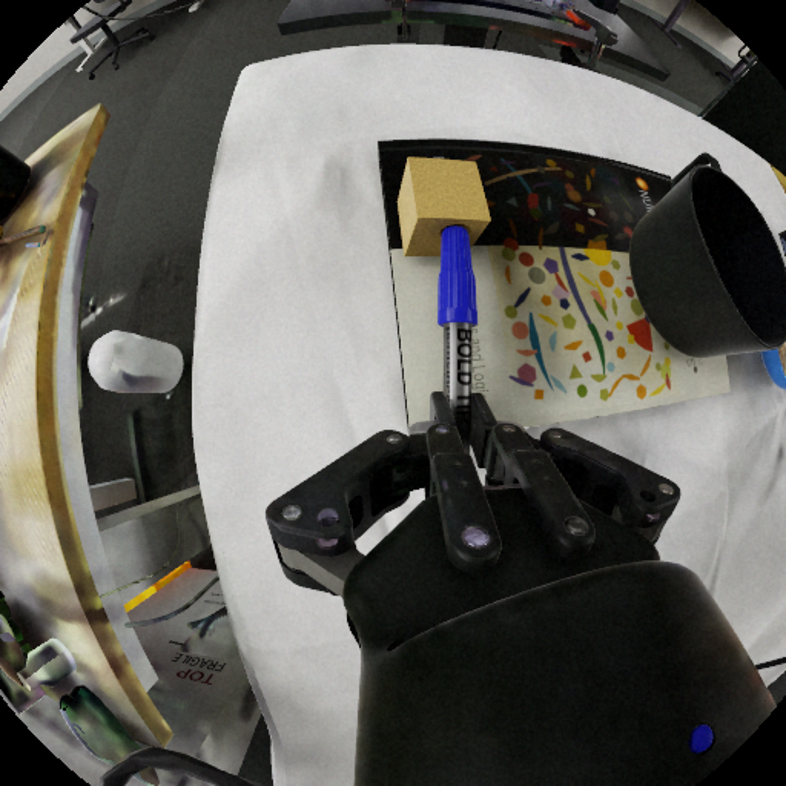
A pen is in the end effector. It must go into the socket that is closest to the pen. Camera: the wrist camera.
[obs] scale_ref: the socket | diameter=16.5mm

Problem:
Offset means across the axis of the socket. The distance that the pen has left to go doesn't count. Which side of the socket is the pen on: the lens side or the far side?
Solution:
the lens side
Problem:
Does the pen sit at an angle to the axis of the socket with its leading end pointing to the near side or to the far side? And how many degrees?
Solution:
Near side, 3 deg
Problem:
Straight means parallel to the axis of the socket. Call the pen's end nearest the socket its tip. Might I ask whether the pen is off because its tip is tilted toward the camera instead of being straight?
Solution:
Yes
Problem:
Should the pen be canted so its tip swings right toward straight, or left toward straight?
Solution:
Left
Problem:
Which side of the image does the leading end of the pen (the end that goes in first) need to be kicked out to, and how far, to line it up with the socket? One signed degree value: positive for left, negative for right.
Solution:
7°
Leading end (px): (455, 231)
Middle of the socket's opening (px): (455, 232)
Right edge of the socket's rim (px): (471, 229)
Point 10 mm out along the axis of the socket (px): (458, 248)
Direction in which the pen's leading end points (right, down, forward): [0.01, -1.00, -0.02]
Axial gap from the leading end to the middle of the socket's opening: 2 mm
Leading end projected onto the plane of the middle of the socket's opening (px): (454, 228)
